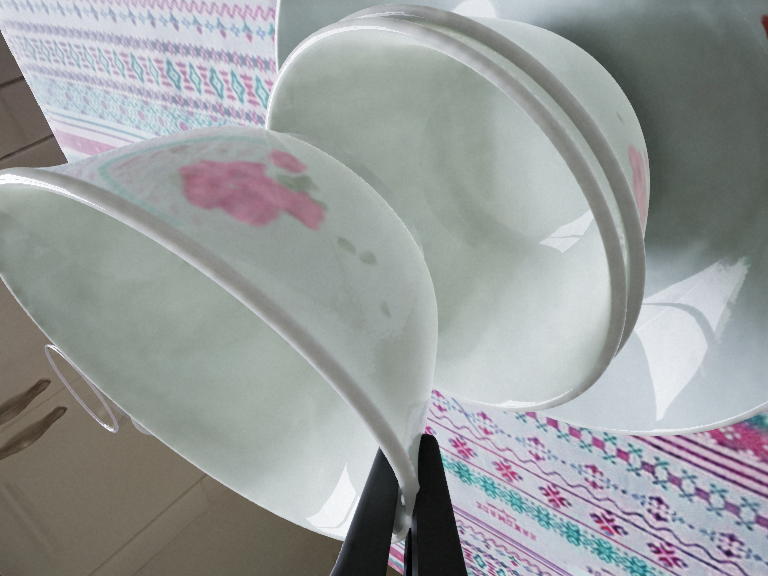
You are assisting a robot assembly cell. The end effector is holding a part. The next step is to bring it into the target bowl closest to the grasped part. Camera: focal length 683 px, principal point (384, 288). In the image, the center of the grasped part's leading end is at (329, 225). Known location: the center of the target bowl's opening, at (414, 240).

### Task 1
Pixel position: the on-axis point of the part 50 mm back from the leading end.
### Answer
(199, 375)

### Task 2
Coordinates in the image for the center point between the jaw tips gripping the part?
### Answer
(408, 444)

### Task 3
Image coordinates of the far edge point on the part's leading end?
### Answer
(290, 260)

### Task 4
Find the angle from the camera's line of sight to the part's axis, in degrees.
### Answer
56.5 degrees

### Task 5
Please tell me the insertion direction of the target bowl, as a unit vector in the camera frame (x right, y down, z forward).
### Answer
[0.64, -0.55, 0.54]

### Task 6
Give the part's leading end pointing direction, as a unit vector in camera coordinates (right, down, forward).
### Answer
[0.50, -0.68, 0.53]

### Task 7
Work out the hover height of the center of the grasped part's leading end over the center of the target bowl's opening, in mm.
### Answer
11 mm

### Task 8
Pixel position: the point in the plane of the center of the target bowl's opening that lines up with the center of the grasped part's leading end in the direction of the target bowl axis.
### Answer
(359, 203)

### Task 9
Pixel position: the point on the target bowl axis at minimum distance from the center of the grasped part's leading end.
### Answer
(385, 264)

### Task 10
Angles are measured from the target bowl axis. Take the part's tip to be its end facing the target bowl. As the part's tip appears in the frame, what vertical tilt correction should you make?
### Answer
Tip tilted down

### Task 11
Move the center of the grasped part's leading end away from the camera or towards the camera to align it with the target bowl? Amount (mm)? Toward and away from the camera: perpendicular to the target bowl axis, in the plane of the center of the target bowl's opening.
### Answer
towards, 9 mm

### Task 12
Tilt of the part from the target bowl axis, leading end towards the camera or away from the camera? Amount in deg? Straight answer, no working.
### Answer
away, 1.3 degrees

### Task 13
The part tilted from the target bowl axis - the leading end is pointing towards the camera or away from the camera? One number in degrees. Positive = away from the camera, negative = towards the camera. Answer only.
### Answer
1.3
